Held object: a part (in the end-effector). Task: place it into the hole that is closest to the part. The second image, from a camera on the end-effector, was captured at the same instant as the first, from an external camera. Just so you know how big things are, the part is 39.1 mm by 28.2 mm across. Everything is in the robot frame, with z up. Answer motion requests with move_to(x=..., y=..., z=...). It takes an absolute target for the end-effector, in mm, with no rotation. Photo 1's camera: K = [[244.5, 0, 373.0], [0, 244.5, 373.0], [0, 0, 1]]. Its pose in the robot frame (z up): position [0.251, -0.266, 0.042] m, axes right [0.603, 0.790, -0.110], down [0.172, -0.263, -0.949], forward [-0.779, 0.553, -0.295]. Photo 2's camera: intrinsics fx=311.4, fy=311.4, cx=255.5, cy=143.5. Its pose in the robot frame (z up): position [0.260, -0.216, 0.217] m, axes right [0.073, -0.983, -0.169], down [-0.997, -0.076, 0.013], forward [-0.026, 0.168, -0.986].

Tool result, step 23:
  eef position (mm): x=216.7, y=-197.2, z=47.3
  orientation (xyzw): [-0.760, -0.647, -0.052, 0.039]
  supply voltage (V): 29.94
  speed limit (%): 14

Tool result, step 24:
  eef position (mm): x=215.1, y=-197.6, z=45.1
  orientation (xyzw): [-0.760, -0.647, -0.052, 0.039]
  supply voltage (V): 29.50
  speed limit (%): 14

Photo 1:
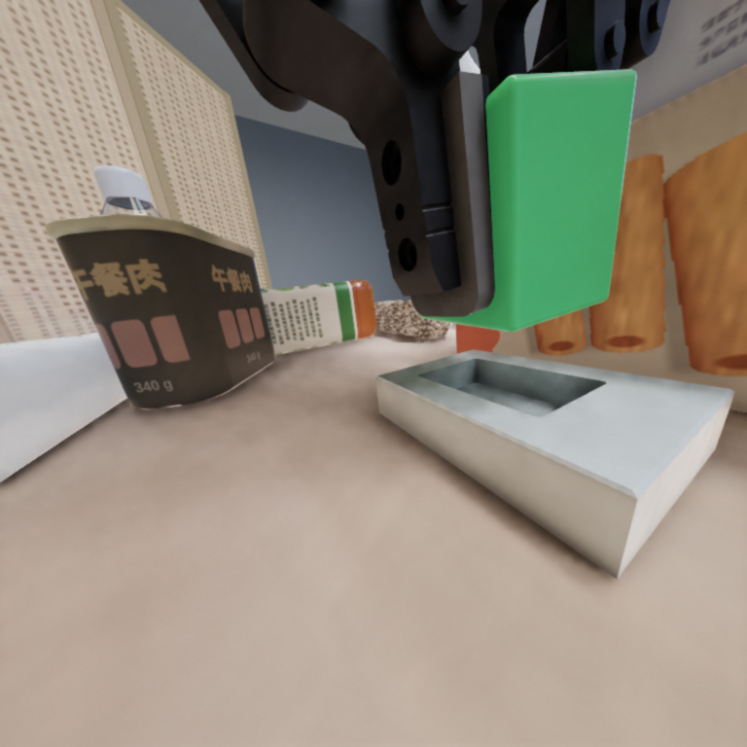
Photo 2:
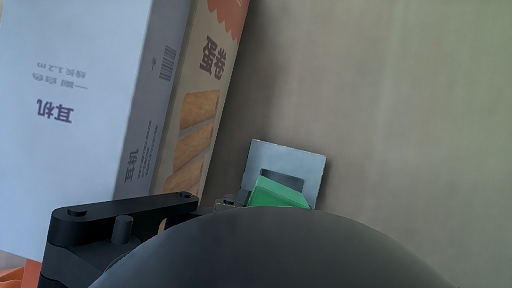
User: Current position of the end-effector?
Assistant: x=215.1, y=-197.6, z=45.1
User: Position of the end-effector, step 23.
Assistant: x=216.7, y=-197.2, z=47.3
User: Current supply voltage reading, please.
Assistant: 29.50 V
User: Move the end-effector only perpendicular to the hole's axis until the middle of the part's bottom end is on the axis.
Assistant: move_to(x=217.7, y=-199.9, z=45.1)
